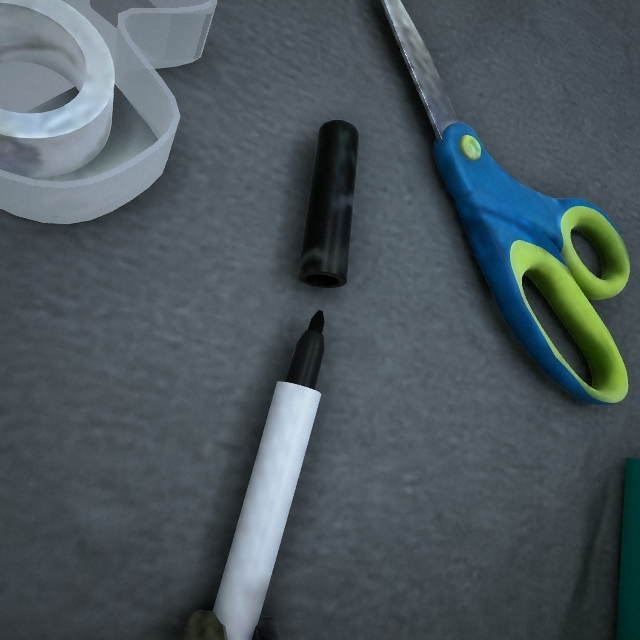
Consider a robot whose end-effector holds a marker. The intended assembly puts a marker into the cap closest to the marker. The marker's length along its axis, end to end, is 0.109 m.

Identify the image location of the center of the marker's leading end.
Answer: (320, 310)

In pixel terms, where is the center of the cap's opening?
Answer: (322, 280)

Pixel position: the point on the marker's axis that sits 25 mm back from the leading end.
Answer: (297, 395)

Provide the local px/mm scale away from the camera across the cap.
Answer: 1.1

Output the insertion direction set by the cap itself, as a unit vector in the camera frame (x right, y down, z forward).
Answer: [0.10, -0.97, 0.23]

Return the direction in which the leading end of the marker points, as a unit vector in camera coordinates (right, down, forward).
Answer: [0.25, -0.92, 0.28]

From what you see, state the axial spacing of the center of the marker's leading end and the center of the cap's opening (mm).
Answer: 9.7

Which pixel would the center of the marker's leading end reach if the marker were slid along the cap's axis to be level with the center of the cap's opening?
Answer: (324, 278)

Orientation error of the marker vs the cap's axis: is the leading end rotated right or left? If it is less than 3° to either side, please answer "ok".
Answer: right

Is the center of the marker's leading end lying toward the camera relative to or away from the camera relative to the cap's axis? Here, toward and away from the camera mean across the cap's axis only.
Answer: toward

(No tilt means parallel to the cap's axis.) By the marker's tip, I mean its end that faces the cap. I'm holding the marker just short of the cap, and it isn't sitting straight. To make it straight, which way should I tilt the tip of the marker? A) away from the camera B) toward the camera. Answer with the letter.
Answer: B

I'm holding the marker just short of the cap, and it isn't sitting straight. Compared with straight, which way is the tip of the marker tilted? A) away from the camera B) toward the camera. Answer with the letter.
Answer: A

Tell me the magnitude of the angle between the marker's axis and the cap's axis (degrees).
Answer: 9
